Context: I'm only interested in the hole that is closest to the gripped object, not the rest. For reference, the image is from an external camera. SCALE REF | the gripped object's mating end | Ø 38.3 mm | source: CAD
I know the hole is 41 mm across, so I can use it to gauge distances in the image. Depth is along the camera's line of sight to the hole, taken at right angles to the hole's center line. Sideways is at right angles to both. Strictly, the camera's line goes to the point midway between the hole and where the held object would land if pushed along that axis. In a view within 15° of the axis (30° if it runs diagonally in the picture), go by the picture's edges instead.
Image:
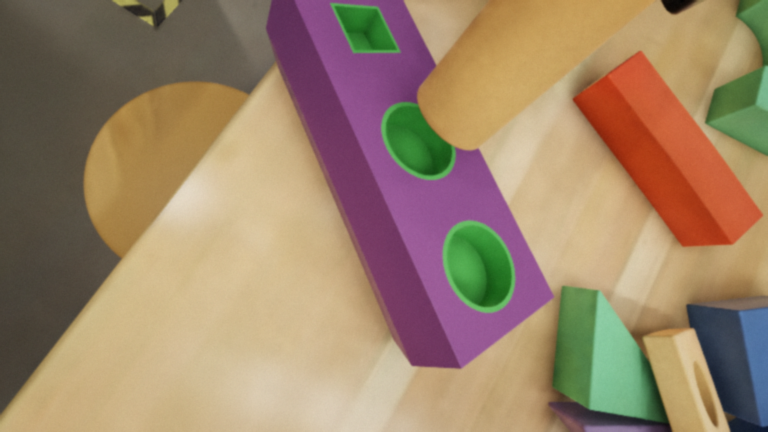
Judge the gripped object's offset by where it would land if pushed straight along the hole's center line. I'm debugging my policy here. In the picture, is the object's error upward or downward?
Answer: Downward

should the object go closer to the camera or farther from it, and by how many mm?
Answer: farther from the camera, 3.9 mm

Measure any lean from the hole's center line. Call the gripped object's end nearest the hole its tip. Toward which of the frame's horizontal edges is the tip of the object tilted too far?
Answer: Toward the bottom edge

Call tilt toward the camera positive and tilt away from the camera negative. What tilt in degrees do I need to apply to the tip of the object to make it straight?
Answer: -8°
